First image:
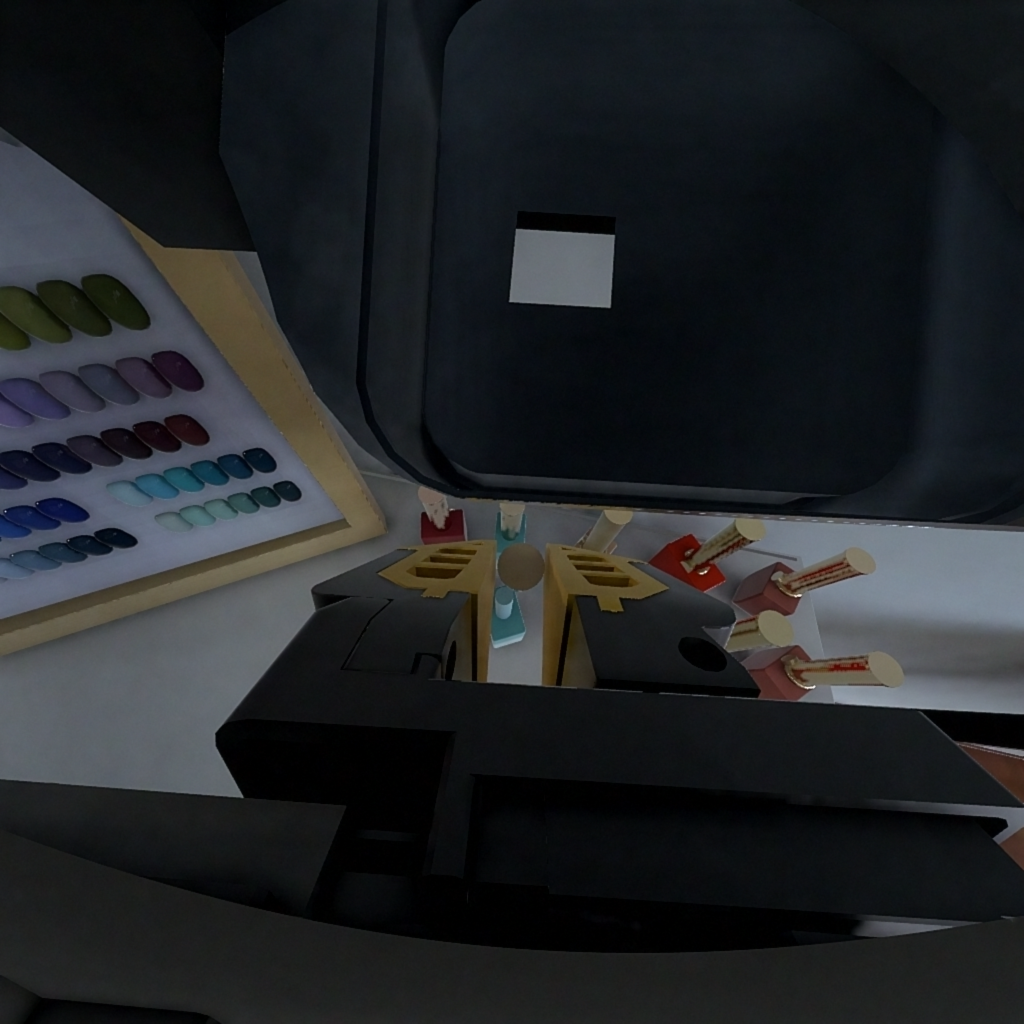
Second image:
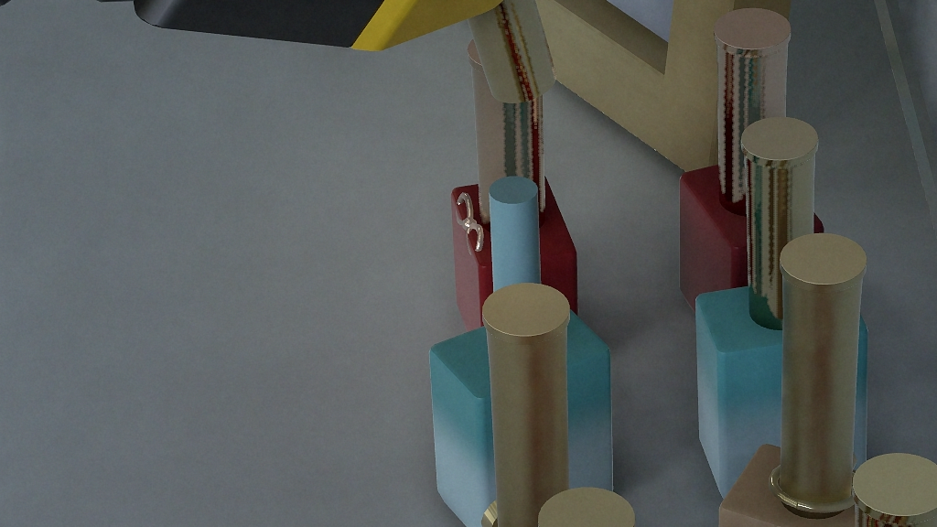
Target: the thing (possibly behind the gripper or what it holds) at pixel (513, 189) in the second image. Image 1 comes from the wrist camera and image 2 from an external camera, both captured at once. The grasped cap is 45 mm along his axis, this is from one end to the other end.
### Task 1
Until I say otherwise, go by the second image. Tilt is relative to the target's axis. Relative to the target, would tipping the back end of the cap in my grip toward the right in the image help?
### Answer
Yes
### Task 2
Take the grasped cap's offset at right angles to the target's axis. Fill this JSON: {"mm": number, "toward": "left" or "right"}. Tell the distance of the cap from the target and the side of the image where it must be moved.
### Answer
{"mm": 2.7, "toward": "left"}
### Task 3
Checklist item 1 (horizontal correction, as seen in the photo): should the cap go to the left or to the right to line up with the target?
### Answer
Left
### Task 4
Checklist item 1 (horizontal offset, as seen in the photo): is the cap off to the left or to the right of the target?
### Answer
Right
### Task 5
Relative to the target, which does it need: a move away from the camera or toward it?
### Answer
away
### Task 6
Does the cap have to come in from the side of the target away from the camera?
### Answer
No
